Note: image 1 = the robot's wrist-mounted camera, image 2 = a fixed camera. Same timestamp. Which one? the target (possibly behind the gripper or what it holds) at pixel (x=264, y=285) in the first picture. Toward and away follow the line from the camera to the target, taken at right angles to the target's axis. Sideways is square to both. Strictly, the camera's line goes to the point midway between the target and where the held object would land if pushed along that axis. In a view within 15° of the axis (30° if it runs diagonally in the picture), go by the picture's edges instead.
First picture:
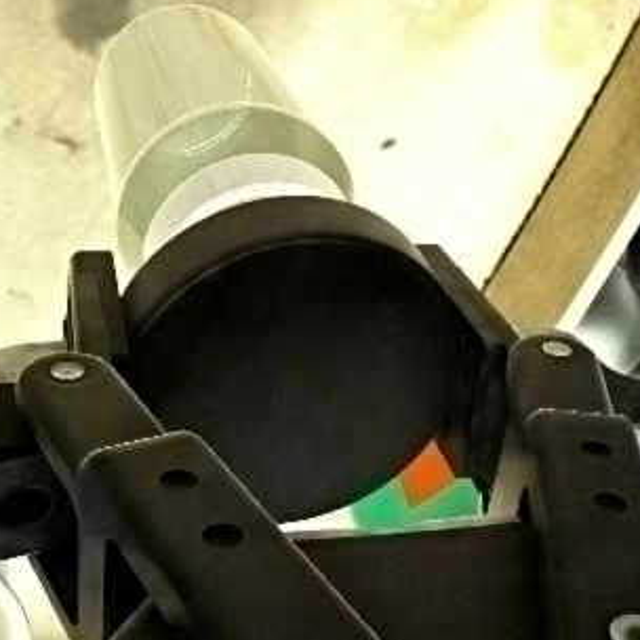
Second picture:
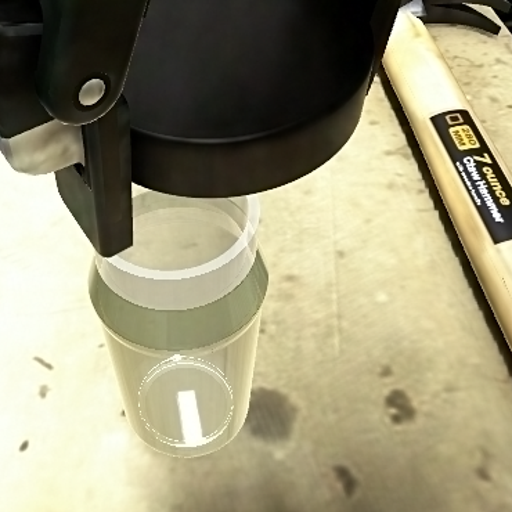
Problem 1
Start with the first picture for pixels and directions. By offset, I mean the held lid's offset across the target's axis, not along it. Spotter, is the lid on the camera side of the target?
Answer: Yes

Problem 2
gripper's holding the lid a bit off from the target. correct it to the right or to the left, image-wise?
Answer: to the right

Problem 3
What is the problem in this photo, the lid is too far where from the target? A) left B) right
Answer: A
